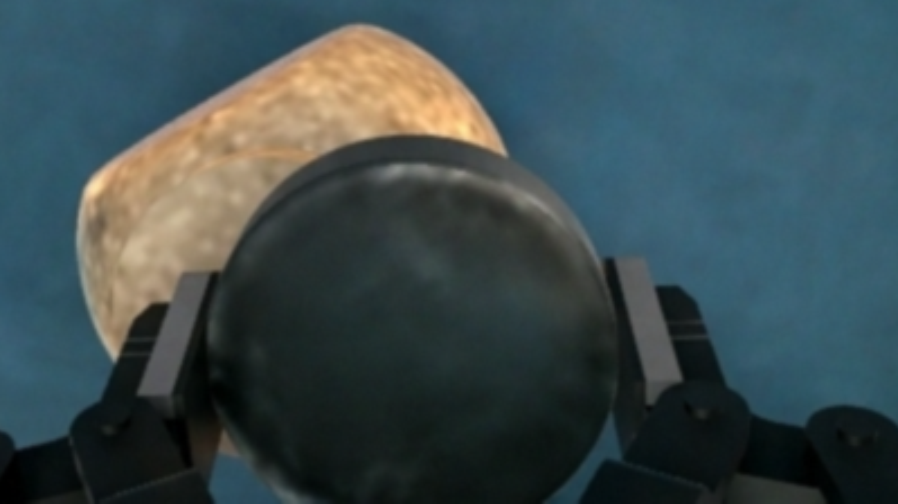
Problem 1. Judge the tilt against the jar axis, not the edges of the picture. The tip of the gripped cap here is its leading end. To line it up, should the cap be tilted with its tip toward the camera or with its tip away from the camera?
Tilt it 4° with its tip away from the camera.
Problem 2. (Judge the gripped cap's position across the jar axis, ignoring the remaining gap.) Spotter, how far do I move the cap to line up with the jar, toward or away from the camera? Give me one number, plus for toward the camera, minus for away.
-6 mm
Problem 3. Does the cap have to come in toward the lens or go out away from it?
out
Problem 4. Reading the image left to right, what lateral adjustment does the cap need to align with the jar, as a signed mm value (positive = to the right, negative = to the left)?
-24 mm
